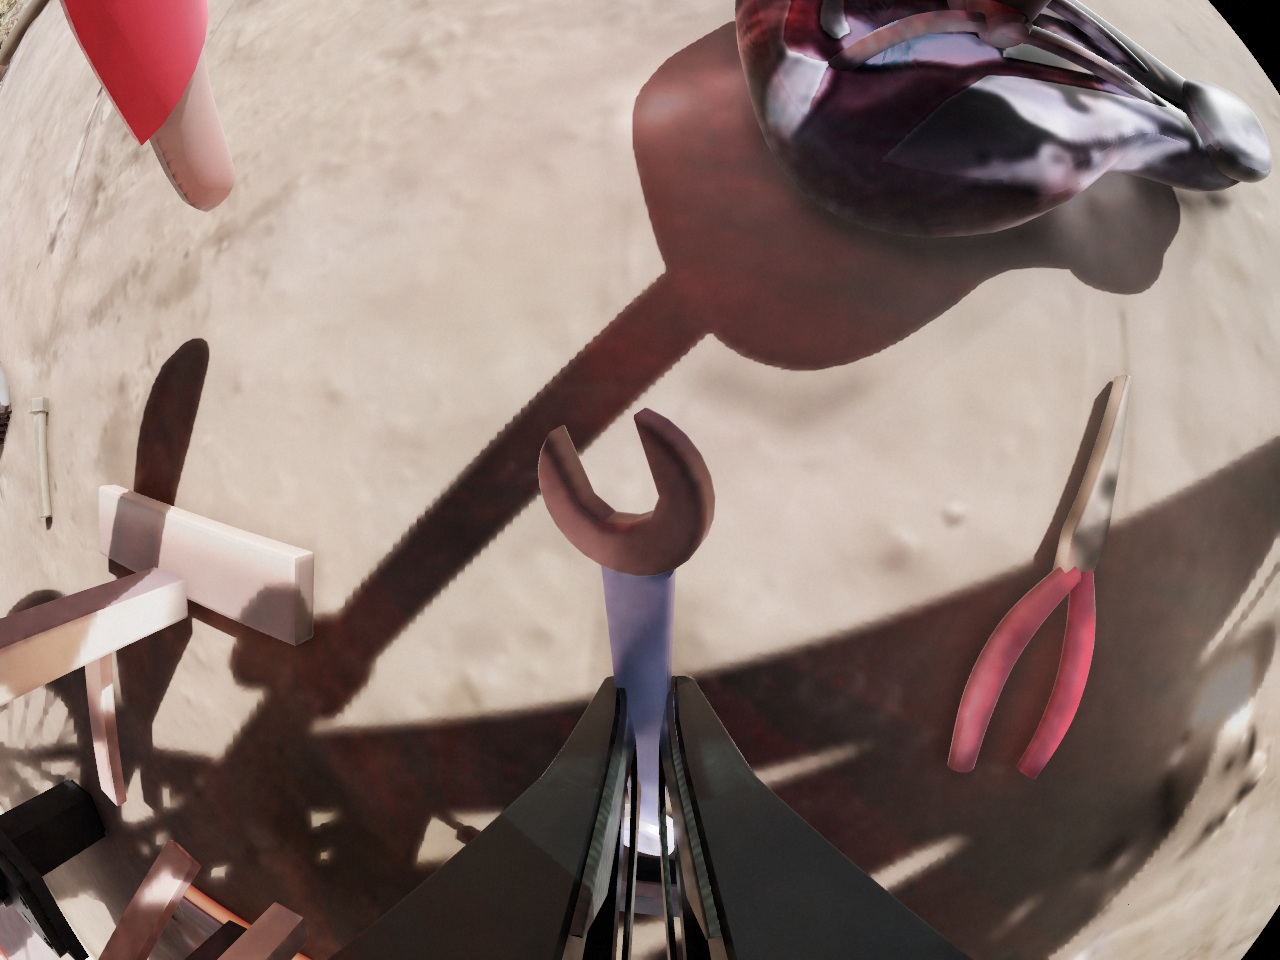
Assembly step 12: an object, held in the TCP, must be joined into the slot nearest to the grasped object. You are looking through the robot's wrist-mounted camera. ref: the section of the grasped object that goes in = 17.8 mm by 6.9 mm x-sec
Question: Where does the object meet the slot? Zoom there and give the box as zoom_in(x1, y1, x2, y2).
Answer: zoom_in(550, 670, 780, 900)
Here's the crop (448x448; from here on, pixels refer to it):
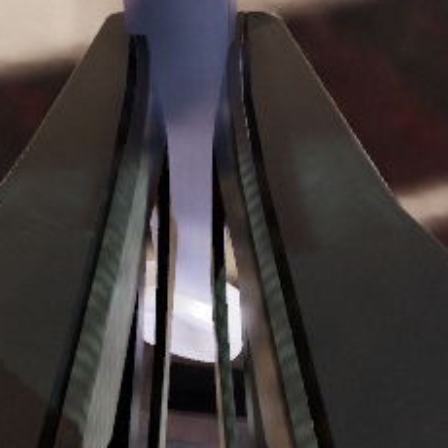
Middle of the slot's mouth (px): (216, 390)
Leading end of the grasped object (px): (186, 335)
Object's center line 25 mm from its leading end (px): (182, 267)
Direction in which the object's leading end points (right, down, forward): [0.03, 0.83, 0.55]
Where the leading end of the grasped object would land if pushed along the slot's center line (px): (188, 394)
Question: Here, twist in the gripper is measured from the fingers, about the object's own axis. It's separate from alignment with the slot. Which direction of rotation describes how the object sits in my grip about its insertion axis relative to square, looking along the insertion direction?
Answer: Clockwise
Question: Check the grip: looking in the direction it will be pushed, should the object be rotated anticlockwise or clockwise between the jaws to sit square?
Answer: It should be rotated anticlockwise between the jaws.
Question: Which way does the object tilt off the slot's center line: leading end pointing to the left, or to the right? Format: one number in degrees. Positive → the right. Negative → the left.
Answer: 1
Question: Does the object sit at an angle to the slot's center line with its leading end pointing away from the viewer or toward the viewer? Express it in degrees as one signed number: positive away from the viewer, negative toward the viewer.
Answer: 1
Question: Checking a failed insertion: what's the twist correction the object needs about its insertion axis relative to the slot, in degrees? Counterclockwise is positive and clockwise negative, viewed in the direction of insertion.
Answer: 13°
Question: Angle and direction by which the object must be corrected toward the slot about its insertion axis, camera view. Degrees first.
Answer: 13° counterclockwise
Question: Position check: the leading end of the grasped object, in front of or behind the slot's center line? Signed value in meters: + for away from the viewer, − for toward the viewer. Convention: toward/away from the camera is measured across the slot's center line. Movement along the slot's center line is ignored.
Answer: -0.001
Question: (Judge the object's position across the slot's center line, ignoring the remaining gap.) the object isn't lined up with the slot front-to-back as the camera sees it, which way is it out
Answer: forward, toward the camera
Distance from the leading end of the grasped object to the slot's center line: 0.004 m
